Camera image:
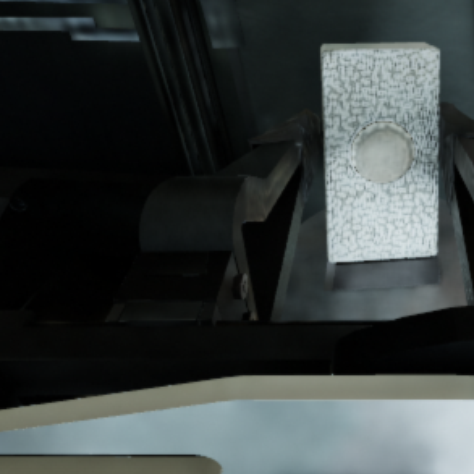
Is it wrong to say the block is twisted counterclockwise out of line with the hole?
No
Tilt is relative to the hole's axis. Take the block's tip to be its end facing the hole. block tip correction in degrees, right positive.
7.6
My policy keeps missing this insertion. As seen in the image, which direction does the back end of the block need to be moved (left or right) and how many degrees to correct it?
Left, 7.6 degrees
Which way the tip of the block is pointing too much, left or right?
It points too much to the left.
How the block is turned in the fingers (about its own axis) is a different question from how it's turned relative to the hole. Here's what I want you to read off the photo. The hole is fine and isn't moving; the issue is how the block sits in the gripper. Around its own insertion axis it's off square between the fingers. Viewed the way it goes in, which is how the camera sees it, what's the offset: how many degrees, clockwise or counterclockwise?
7.6 degrees counterclockwise
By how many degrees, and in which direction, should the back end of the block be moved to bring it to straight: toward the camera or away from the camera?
15.0°, toward the camera
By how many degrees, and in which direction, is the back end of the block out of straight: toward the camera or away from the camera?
15.0°, away from the camera
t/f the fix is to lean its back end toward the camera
true
